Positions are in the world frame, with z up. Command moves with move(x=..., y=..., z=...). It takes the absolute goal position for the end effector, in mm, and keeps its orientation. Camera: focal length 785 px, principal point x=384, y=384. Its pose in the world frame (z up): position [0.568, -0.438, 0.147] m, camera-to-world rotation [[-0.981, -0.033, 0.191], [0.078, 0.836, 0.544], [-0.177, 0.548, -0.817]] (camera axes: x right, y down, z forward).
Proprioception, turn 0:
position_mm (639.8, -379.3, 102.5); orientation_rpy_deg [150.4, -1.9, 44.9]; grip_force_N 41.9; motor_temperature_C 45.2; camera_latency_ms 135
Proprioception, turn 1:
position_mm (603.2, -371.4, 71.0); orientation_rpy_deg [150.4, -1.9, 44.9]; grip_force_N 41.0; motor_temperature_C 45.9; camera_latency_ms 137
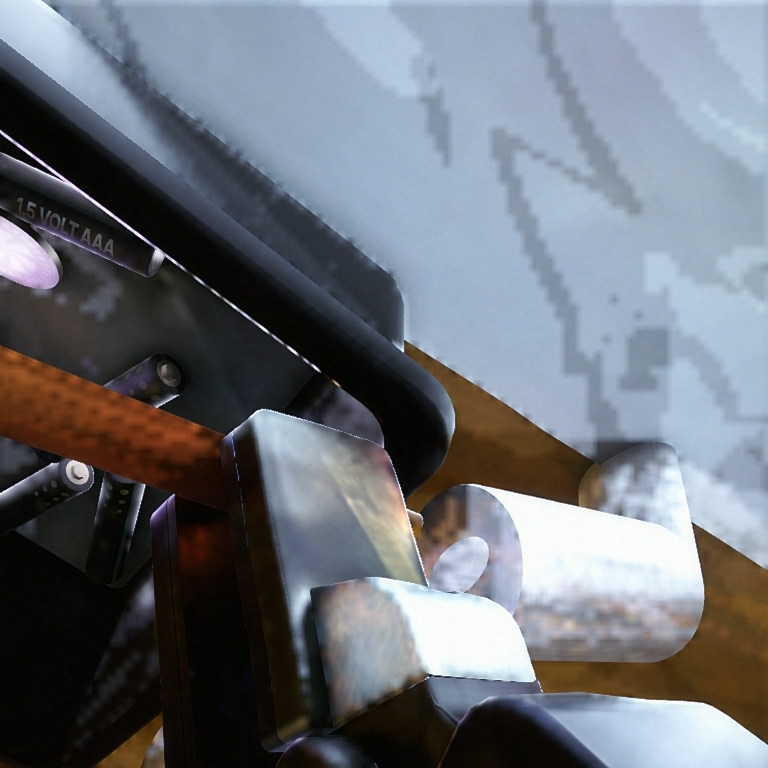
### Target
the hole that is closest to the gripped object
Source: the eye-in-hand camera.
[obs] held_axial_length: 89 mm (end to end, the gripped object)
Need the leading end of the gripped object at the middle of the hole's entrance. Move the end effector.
move(x=595.0, y=-363.8, z=68.8)

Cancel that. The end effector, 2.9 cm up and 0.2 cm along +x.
move(x=605.2, y=-371.4, z=100.0)
